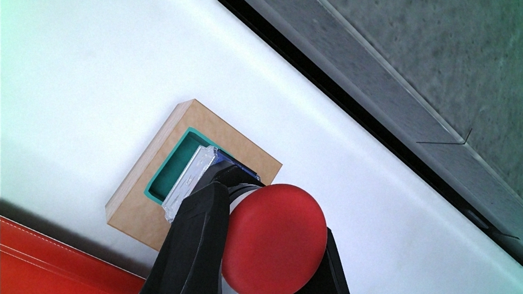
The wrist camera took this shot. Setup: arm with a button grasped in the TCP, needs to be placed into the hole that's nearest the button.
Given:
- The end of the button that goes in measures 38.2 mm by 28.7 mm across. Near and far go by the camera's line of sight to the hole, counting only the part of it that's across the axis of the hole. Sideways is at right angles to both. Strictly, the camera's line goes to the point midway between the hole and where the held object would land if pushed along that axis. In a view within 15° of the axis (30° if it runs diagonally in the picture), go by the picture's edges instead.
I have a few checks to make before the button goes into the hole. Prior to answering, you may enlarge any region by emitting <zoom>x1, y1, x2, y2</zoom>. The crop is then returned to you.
<zoom>70, 20, 320, 270</zoom>
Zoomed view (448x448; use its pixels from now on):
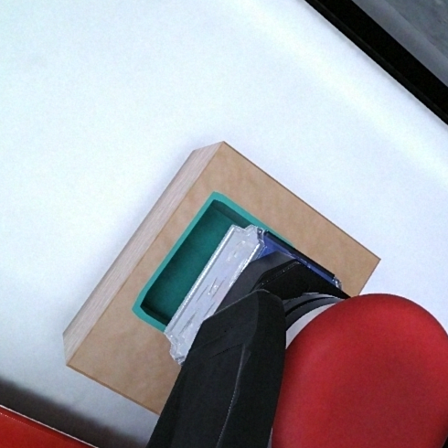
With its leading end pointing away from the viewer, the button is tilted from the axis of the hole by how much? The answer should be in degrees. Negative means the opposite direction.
-6
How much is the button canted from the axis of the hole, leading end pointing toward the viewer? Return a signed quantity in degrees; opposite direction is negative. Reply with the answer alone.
+6
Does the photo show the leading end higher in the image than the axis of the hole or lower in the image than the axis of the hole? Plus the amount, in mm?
lower, 3.0 mm
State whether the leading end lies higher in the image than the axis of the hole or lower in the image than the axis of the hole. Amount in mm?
lower, 3.0 mm
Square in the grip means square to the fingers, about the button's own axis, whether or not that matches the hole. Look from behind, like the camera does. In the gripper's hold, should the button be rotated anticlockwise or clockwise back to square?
It should be rotated anticlockwise by 6 degrees.
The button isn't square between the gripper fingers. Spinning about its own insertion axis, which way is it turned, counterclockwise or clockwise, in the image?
clockwise
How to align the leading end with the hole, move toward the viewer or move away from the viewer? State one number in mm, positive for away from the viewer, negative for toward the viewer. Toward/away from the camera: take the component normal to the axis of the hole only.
+0.4
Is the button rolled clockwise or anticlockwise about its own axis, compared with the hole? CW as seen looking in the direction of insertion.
anticlockwise
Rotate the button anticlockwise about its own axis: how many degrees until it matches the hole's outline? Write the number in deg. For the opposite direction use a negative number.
-3
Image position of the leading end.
(240,302)
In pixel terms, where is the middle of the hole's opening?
(218,278)
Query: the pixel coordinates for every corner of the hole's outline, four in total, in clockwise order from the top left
(213,195), (292,251), (222,359), (136,308)
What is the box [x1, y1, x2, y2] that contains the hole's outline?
[136, 195, 292, 359]
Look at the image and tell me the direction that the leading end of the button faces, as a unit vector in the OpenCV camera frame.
[-0.46, -0.15, 0.88]
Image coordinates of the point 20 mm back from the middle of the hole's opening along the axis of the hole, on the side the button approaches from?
(234,286)
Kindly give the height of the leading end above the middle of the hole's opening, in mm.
33.7 mm
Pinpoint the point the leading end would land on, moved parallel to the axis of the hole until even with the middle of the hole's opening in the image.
(212,286)
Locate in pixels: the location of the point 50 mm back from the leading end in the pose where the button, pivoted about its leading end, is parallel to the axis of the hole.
(308,339)
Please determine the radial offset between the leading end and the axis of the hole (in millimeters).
3.1 mm
